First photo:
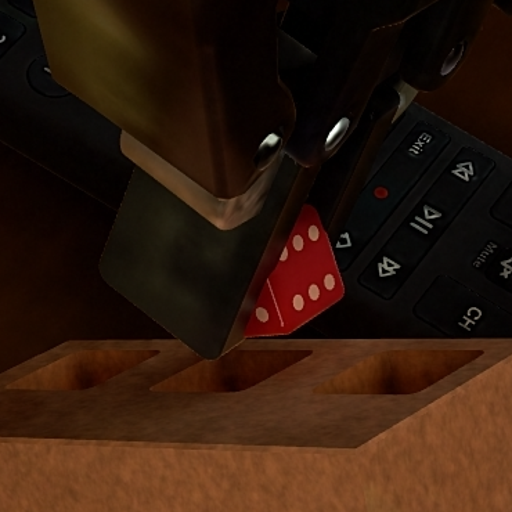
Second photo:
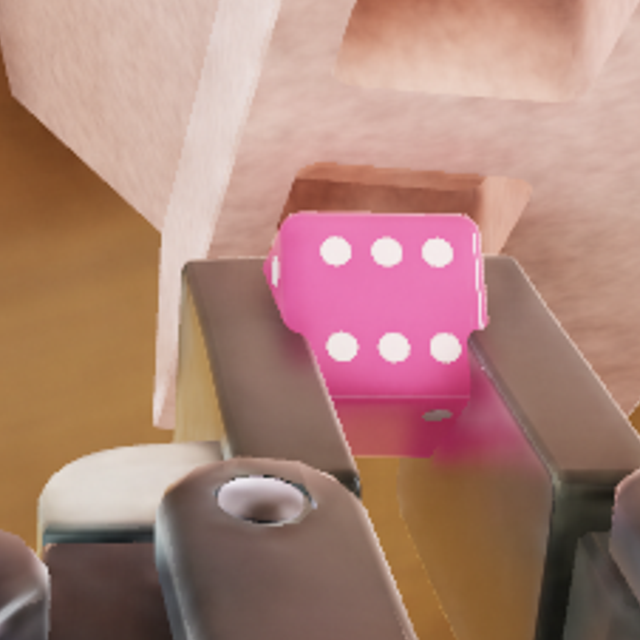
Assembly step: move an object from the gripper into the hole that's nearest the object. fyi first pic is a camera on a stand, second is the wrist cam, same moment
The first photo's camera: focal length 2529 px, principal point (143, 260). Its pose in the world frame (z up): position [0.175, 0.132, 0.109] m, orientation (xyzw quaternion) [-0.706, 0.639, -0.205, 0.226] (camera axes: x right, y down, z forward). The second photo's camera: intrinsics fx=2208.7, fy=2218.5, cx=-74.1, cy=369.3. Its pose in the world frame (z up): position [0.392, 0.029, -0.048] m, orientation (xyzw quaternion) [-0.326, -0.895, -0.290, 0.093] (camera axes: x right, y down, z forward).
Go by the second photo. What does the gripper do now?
Swing the object's back end 4.1° to the left and 4.3° toward the viewer, pivoting on its leading end. Shift the object 2.4 mm to the right and 7.9 mm away from the viewer. Then slide it straight in.
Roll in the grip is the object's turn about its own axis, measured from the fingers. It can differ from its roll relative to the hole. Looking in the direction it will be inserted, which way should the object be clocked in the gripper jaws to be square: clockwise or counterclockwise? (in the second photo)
Counterclockwise
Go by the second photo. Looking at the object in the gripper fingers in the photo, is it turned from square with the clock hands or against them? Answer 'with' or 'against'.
with
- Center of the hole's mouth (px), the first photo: (231, 370)
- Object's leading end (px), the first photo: (281, 320)
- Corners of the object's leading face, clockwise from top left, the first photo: (211, 343), (273, 303), (352, 296), (290, 338)
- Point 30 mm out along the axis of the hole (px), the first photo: (184, 156)
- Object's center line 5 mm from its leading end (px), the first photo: (270, 285)
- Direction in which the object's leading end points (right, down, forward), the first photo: [0.31, 0.92, 0.22]
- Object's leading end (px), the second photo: (360, 245)
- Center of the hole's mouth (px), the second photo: (394, 226)
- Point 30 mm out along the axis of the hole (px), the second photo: (395, 602)
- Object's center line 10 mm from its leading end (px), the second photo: (370, 376)
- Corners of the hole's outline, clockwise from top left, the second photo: (300, 160), (539, 179), (480, 286), (262, 268)
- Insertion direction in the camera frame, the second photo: [0.08, -0.91, 0.41]
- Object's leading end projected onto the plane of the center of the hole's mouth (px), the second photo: (361, 175)
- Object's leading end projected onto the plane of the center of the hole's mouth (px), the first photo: (290, 361)
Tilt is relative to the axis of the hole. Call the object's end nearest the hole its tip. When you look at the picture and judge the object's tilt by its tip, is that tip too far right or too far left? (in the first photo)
The tip is too far right.
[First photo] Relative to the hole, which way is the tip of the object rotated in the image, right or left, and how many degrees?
Right, 5.8 degrees
